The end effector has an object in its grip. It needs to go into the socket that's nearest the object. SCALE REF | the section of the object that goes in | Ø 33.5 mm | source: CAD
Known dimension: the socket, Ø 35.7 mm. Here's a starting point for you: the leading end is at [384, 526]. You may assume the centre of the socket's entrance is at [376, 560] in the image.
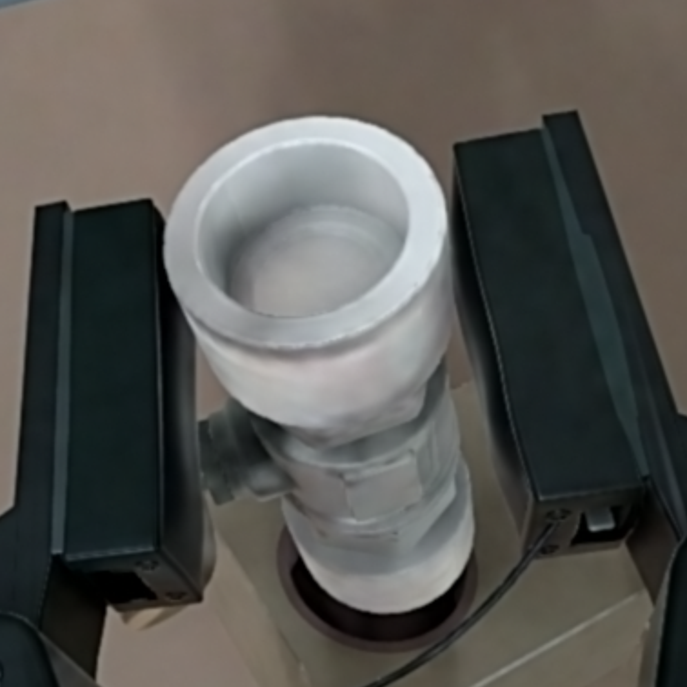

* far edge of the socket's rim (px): [388, 490]
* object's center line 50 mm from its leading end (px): [353, 411]
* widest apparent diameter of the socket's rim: 181 px
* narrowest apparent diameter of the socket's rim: 150 px
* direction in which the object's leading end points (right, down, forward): [0.20, 0.55, 0.81]
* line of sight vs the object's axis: 21 degrees
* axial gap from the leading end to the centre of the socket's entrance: 12.4 mm
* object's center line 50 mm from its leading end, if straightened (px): [415, 342]
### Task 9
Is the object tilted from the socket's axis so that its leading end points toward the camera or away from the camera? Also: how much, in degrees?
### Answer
away, 17 degrees
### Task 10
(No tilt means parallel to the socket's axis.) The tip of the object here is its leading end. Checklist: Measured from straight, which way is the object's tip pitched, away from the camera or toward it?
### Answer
The tip is pitched 17° away from the camera.
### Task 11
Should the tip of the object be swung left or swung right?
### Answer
It should be swung left.
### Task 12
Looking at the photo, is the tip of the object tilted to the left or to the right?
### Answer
To the right.
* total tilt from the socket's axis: 19 degrees
